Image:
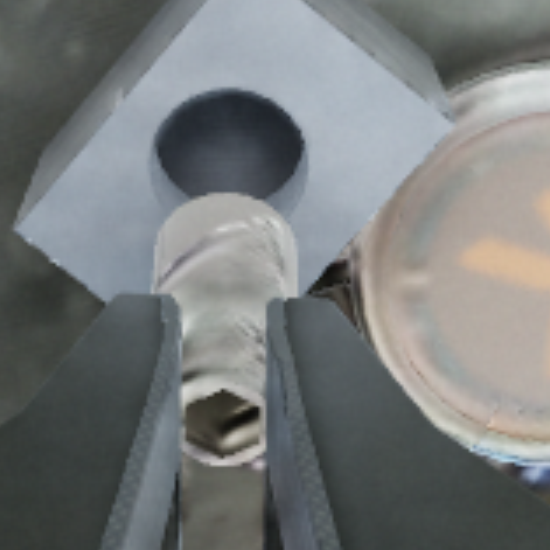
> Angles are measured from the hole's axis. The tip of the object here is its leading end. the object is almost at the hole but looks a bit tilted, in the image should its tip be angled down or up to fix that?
its tip should be angled down.
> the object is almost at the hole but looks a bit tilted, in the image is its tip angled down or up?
its tip is angled up.
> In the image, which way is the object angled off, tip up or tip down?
Tip up
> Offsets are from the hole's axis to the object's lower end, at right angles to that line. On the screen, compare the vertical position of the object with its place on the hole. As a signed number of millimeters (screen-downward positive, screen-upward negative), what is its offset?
+3.0 mm
